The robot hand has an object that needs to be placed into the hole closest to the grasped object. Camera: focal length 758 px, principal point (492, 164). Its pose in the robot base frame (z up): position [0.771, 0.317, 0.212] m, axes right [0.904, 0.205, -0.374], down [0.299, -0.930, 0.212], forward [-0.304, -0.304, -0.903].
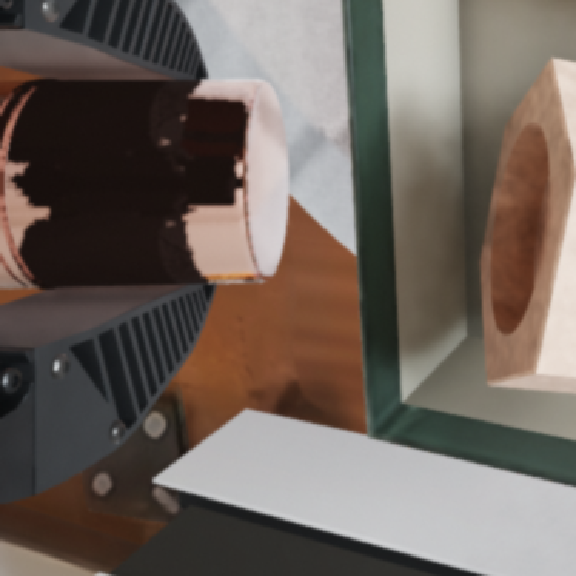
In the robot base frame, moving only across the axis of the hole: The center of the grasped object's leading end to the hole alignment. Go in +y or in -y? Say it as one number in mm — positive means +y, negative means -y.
+0.6
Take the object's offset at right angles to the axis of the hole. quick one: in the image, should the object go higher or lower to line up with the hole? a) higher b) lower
b
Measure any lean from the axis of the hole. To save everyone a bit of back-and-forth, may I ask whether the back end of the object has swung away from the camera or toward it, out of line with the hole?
Away
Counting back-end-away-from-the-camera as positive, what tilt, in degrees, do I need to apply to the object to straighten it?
-7.7 degrees
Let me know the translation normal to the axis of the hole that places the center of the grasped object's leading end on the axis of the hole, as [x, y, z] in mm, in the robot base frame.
[4.1, 0.6, 7.0]
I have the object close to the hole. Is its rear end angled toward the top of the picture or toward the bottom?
Bottom
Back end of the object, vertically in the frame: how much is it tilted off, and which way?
8.9°, down
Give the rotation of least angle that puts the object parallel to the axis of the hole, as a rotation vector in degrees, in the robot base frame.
[-6, 4, -10]
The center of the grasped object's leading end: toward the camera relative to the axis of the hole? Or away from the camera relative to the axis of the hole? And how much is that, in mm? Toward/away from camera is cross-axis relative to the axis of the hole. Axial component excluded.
7.7 mm away
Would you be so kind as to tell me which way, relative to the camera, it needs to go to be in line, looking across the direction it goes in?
Toward the camera
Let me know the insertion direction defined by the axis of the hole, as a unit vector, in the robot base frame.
[0.86, 0.00, -0.51]
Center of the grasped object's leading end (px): (270, 180)
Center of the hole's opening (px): (516, 227)
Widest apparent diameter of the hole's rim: 214 px
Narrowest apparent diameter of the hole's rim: 52 px
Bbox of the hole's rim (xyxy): [490, 122, 549, 335]
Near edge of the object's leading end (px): (245, 178)
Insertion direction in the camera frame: [0.97, 0.15, 0.20]
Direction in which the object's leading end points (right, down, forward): [1.00, -0.01, 0.07]
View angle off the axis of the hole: 76.2°
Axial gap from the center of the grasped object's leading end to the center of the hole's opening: 52.7 mm
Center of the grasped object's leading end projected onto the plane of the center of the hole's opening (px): (510, 214)
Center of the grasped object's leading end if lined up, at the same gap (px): (265, 192)
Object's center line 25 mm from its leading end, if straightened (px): (145, 162)
